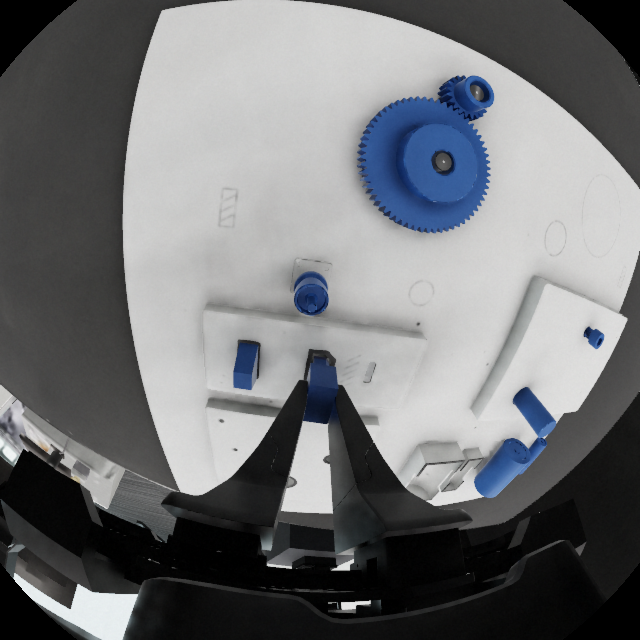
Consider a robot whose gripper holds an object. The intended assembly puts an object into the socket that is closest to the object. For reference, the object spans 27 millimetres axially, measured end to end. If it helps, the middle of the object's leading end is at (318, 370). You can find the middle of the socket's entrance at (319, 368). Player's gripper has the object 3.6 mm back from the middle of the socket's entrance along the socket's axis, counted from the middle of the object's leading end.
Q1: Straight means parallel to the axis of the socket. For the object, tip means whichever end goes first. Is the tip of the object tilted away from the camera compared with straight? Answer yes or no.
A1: yes
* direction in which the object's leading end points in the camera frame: [-0.01, -0.40, 0.92]
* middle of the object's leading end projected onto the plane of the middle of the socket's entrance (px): (318, 366)
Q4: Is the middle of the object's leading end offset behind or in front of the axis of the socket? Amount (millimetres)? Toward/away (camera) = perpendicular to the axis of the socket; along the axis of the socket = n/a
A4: in front, 1.5 mm
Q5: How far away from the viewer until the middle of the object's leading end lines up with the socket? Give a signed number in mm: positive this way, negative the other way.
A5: 1.5
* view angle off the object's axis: 34°
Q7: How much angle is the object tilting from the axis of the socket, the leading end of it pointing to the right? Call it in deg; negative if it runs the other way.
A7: 2
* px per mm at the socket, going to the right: 1.9
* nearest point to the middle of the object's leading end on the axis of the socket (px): (319, 373)
